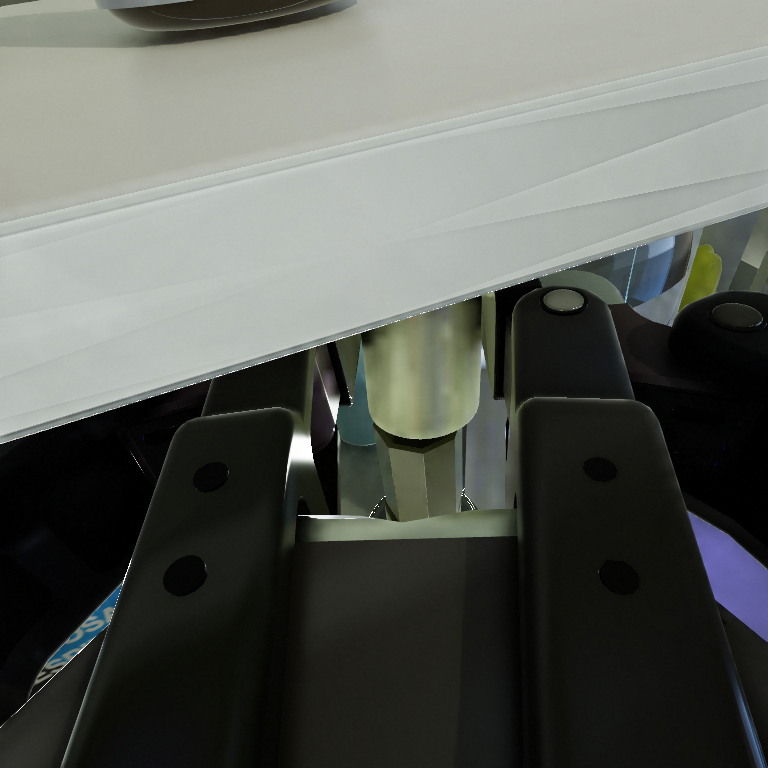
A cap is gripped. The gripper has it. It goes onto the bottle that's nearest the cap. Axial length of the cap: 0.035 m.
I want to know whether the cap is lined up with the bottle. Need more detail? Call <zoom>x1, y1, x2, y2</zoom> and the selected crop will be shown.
<zoom>310, 260, 550, 500</zoom>
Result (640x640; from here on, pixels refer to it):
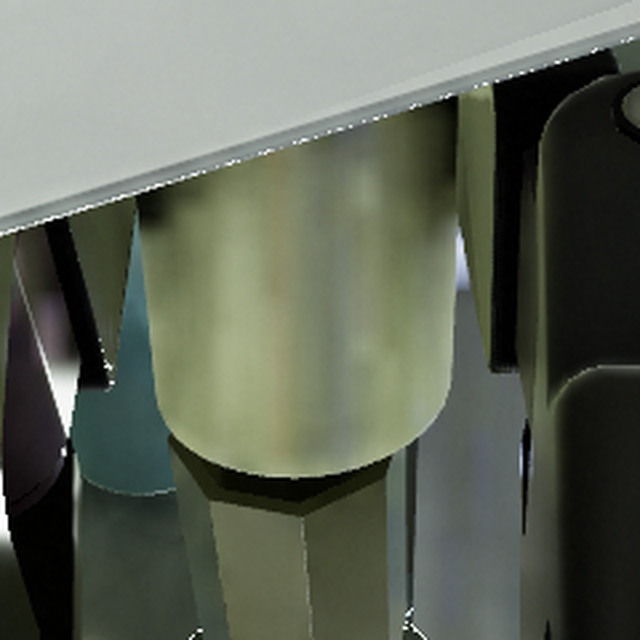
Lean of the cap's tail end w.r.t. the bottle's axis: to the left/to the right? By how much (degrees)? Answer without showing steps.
1 deg right
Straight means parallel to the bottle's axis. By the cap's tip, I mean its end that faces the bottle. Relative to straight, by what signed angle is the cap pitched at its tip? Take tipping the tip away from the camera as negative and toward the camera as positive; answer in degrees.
+9°
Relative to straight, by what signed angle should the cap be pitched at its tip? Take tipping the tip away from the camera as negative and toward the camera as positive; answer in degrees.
-9°
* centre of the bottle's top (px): [285, 425]
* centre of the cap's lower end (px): [303, 389]
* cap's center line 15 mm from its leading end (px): [293, 236]
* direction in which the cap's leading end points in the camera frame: [0.09, 0.82, 0.56]
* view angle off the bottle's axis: 43 deg
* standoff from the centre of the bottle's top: 4 mm
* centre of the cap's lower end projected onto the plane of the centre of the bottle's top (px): [305, 422]
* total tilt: 9 deg
